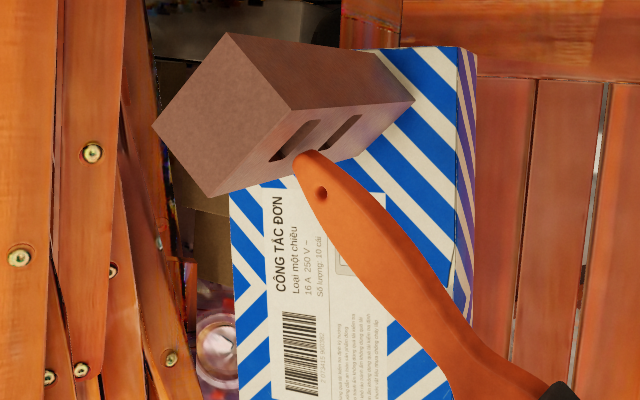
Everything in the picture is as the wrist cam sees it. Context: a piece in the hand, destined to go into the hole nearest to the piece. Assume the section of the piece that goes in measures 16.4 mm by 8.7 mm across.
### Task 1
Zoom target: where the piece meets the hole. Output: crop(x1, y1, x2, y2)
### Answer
crop(200, 50, 440, 290)
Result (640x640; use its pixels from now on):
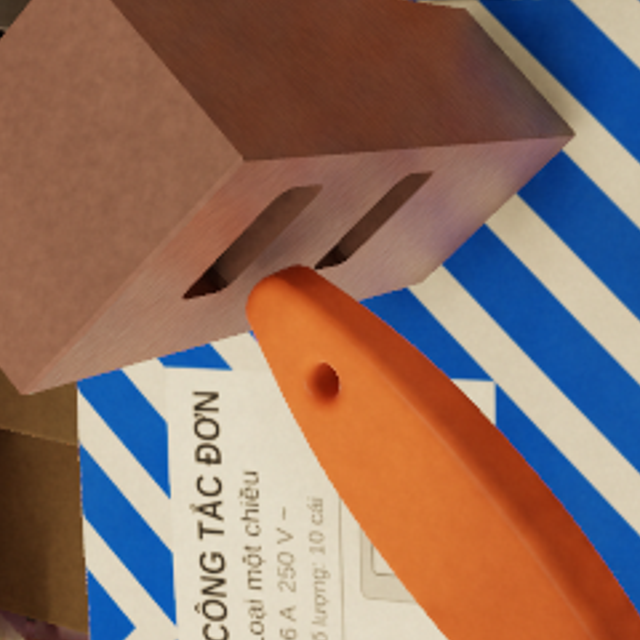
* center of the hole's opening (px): (253, 242)
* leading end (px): (267, 279)
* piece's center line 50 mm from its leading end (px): (515, 588)
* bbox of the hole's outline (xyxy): [175, 183, 329, 302]
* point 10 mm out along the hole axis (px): (304, 304)
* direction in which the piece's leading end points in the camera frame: [-0.62, -0.77, 0.16]
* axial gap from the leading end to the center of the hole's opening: 2.4 mm
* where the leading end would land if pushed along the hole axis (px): (255, 265)
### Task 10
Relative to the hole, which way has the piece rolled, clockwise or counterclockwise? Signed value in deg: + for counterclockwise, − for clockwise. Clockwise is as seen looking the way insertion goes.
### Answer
17
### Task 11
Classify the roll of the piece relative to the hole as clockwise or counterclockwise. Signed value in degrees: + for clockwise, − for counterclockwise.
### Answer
-17
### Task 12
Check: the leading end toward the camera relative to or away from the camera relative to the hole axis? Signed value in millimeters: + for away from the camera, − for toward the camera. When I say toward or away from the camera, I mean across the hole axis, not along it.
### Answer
10.0
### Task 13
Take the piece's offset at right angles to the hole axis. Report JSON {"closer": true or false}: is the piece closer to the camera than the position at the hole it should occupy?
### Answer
{"closer": false}
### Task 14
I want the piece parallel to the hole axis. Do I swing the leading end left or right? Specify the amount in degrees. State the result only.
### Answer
left, 1 degree
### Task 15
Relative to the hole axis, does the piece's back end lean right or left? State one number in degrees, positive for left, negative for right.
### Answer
1
